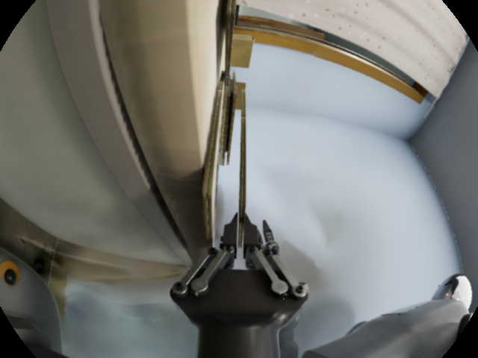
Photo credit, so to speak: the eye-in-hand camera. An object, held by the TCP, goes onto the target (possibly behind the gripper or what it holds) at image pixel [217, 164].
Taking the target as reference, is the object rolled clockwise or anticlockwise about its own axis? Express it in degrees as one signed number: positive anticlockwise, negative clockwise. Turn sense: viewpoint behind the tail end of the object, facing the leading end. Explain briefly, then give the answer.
Across its leading end, its midline runs from [238, 233] to [240, 128]
Matched to the target, that would run from [238, 229] to [240, 133]
So it's rolled about 7° anticlockwise
So: 7
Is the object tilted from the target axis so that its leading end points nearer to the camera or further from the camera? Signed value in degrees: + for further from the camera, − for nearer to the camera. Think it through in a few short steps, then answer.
If it were straight, the object would be seen about 96° from end-on
It's seen about 90° from end-on
Its tail end leans 96 - 90 = 6° nearer to the camera, so its leading end points further from the camera
So: 6
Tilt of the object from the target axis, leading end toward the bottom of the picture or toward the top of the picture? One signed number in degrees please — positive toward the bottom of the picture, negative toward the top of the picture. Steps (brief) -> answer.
Leading end at [239, 170]
10 mm back along its center line: [245, 170]
If it were straight, that would be at [245, 170]
The difference has a component of 0.2 px toward the top of the picture
At about 0.62 px/mm, that's 0.2 / 0.62 = 0.3 mm
Its tail end leans asin(0.3 / 10) = 2° that way, so its leading end points toward the bottom of the picture
So: 2
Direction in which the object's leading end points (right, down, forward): [-1.00, -0.02, 0.01]
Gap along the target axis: 35.6 mm
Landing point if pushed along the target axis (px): [217, 169]
